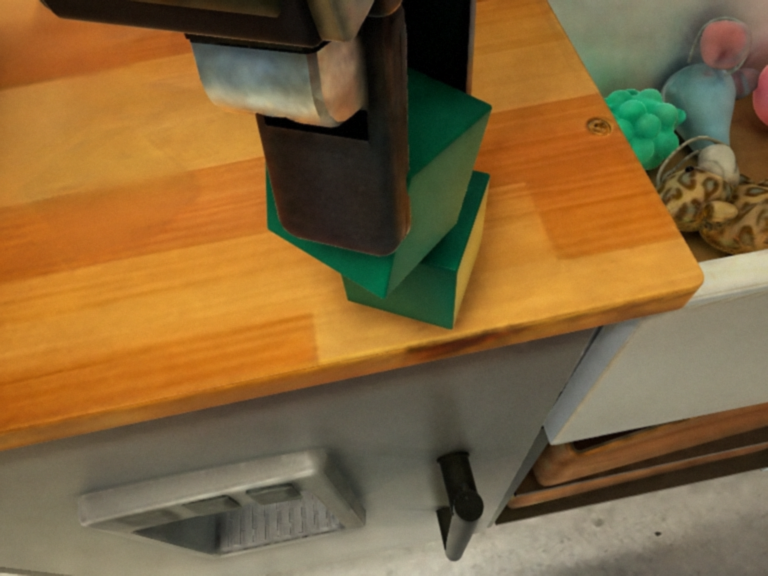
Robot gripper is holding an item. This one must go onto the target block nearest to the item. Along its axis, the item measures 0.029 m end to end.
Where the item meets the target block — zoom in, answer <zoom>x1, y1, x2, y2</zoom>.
<zoom>170, 110, 560, 500</zoom>
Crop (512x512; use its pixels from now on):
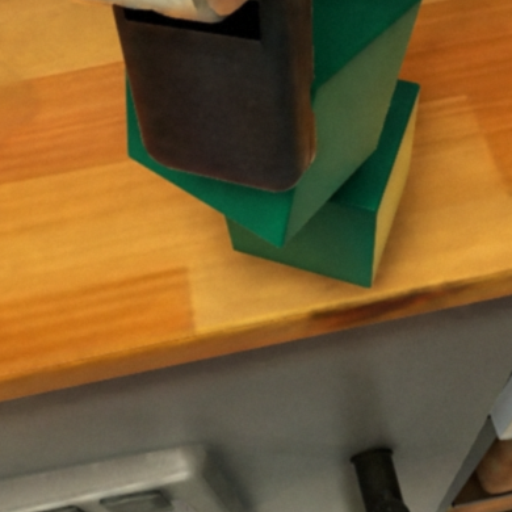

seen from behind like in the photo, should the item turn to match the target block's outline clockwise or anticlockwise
anticlockwise

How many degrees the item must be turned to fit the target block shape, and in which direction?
15° counterclockwise

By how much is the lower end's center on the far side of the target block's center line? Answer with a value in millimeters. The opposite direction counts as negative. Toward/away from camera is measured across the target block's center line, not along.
-11

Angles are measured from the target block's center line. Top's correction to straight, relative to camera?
10° toward the camera.

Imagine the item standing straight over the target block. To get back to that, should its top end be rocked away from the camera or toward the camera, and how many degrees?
Toward the camera, 10 degrees.

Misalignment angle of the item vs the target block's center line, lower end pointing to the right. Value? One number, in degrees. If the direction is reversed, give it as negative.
-12

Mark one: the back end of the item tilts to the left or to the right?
right

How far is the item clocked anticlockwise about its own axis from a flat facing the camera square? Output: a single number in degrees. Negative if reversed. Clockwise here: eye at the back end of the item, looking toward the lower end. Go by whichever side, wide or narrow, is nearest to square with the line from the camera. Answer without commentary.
-30
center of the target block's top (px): (318, 124)
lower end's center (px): (256, 153)
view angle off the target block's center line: 39 deg
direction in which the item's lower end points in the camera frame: [-0.13, 0.66, 0.74]
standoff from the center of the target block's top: 8 mm
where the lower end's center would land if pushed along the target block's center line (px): (260, 180)
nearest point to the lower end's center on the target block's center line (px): (317, 95)
